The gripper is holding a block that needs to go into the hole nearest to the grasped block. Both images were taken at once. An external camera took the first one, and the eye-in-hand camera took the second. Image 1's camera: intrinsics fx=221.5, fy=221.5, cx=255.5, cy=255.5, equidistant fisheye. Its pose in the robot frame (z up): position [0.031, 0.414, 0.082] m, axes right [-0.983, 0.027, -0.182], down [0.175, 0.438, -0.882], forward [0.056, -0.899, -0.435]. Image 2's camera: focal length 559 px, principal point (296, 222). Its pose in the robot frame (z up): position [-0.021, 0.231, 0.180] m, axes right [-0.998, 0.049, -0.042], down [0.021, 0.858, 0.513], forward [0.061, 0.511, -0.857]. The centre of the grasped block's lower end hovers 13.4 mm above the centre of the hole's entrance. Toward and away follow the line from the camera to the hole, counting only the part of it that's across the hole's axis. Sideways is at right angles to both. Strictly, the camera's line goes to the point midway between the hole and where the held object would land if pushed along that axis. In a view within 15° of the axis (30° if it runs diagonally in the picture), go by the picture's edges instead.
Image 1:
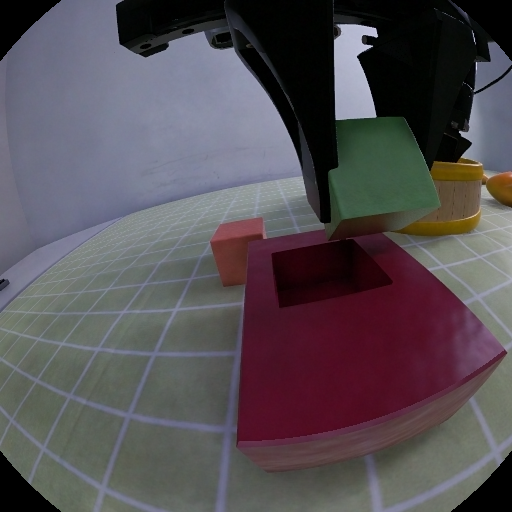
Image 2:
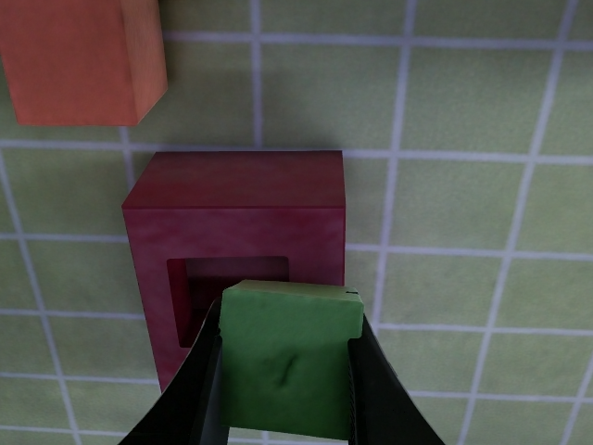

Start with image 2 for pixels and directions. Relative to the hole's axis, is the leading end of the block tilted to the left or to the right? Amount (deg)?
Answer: right, 5°
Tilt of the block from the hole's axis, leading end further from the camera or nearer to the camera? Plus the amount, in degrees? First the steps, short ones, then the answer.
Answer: If it were straight, the block would be seen about 43° from end-on
It's seen about 9° from end-on
Its tail end leans 43 - 9 = 34° nearer to the camera, so its leading end points further from the camera
Answer: further, 34°
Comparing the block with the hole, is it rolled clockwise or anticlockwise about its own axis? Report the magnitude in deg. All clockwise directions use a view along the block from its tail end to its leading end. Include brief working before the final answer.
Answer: Across its leading end, its midline runs from (235, 332) to (351, 345)
Matched to the hole, that would run from (235, 338) to (351, 339)
So it's rolled about 6° clockwise
Answer: clockwise, 6°
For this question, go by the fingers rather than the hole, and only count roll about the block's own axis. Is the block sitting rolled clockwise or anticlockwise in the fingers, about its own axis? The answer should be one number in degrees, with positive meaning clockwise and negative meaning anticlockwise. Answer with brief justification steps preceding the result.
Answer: Across its leading end, its midline runs from (235, 332) to (351, 345)
Square in the fingers, that would run from (235, 339) to (351, 338)
So it's rolled about 7° clockwise
Answer: 7
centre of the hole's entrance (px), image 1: (324, 265)
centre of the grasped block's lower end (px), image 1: (378, 225)
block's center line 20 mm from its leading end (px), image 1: (364, 174)
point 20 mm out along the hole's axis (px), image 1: (320, 213)
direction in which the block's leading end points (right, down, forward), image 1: [0.14, 0.98, -0.14]
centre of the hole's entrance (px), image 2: (230, 304)
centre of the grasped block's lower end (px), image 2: (293, 339)
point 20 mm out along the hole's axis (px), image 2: (221, 348)
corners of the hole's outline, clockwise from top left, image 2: (163, 255), (288, 256), (292, 348), (179, 347)
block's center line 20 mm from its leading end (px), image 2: (290, 350)
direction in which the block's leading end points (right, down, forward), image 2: [0.04, 0.05, 1.00]
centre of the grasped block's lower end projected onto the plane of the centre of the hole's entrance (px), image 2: (295, 310)
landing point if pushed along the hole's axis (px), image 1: (377, 259)
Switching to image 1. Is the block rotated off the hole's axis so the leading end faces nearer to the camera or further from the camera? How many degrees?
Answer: nearer, 32°
